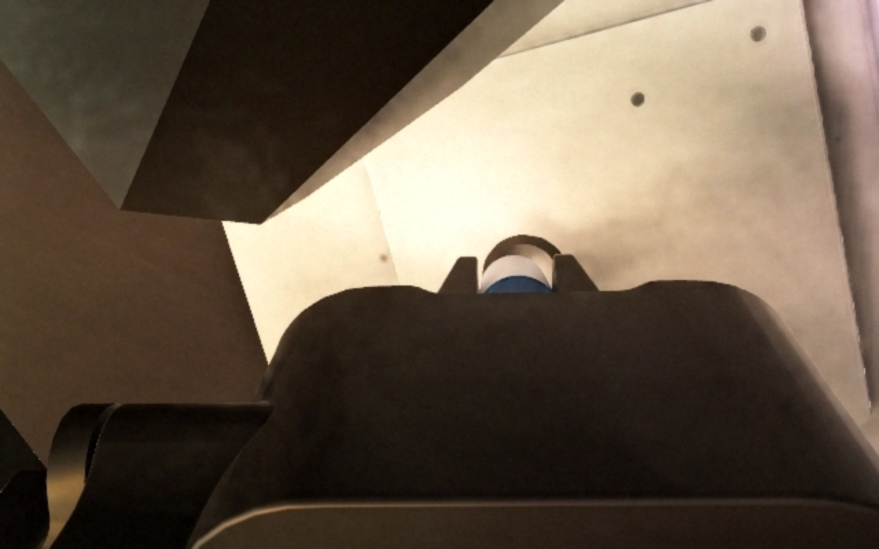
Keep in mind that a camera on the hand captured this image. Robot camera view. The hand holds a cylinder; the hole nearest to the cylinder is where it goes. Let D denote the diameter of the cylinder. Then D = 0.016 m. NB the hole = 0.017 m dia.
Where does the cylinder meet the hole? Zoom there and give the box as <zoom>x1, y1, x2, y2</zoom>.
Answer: <zoom>470, 190, 640, 360</zoom>
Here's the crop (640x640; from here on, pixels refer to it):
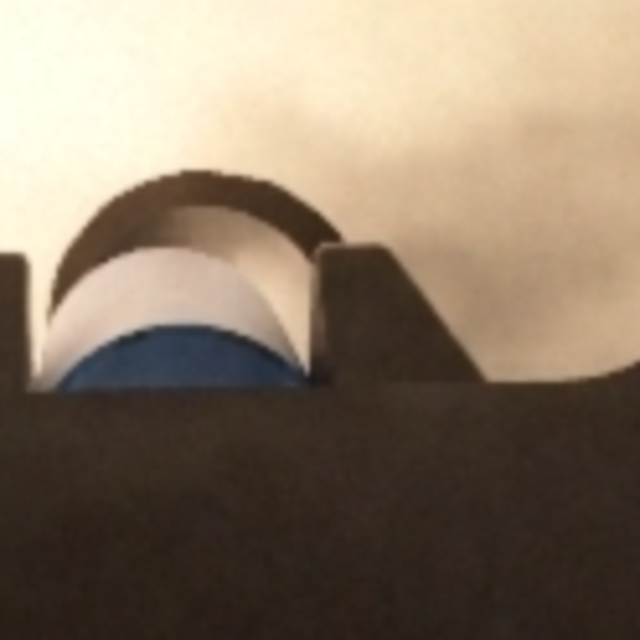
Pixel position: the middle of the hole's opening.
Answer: [205, 327]
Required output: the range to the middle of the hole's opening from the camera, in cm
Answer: 23.3 cm
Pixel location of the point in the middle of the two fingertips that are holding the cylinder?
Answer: [145, 318]
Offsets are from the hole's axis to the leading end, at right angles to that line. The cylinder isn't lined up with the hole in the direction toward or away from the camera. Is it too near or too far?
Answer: Too near
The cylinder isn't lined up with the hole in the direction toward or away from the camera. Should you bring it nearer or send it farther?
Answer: Farther
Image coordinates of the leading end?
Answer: [165, 371]
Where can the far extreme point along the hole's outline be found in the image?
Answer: [165, 439]
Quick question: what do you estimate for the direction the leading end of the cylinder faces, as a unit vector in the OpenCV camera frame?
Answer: [0.06, -0.10, 0.99]
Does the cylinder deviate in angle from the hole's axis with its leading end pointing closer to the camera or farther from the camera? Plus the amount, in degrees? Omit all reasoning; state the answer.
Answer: 11.9° farther
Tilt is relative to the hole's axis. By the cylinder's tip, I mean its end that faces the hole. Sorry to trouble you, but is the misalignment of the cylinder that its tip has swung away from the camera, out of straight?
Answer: Yes
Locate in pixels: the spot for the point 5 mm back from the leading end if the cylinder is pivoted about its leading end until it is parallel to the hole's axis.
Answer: [157, 394]
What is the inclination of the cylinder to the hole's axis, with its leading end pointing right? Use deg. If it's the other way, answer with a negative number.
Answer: -3.4
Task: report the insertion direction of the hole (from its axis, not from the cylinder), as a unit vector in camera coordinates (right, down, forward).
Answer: [0.18, -0.27, 0.94]
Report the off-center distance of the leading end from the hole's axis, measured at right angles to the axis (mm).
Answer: 1.9
